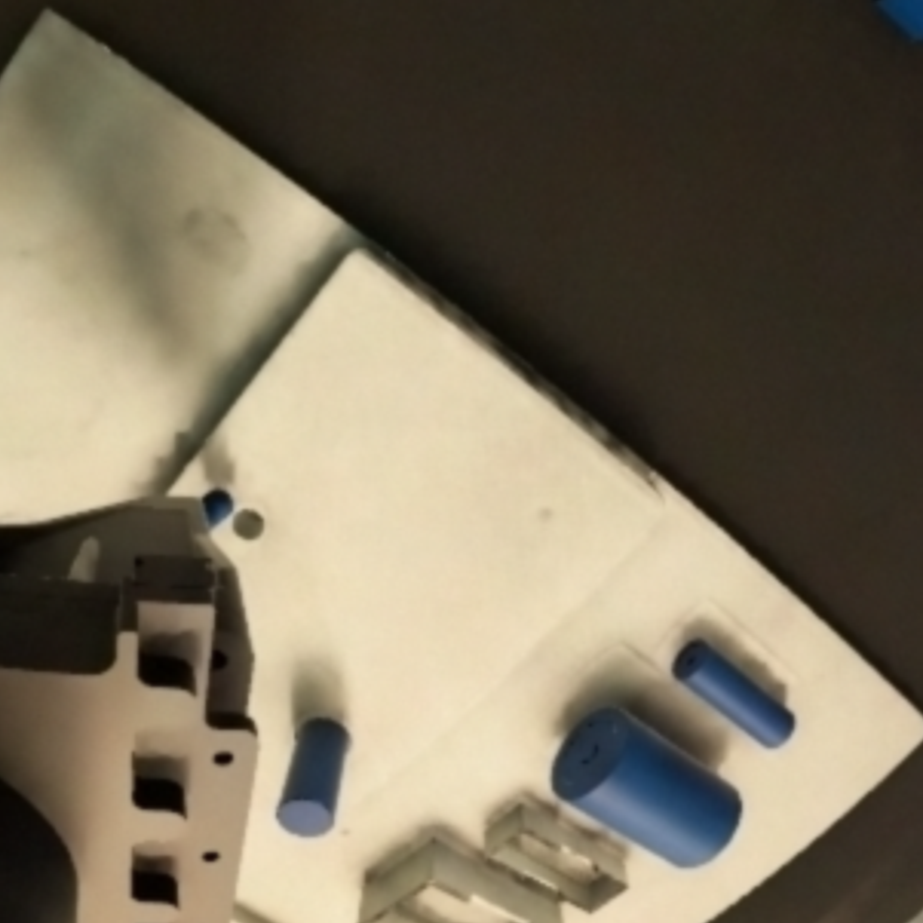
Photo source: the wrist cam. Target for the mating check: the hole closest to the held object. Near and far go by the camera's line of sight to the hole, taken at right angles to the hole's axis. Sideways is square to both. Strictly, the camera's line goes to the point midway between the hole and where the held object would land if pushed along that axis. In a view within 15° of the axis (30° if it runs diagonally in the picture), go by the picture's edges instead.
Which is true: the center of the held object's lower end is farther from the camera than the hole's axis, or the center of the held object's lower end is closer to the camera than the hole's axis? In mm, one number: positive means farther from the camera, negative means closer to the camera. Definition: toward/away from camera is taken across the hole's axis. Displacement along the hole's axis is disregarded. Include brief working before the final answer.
Leading end at (219, 502), hole at (247, 524)
Gap along the axis ≈ 6.7 mm
Pushed straight in, it lands at (226, 493)
Its miss has a component of 15.4 px closer to the camera
Scale that way ≈ 3.37 px/mm
Offset = 15.4 / 3.37 = 4.6 mm
So: -4.6

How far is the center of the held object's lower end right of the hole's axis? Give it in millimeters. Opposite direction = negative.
-9.3

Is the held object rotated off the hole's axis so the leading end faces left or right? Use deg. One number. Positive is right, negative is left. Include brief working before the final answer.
Leading end at (219, 502)
10 mm back along its center line: (203, 516)
If it were straight, that would be at (209, 517)
The difference has a component of 6.0 px left
At about 4.08 px/mm, that's 6.0 / 4.08 = 1.5 mm
Its tail end leans asin(1.5 / 10) = 9° that way, so its leading end points right
So: 9
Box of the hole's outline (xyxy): [231, 509, 264, 540]
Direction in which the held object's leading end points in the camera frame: [0.32, -0.17, 0.93]
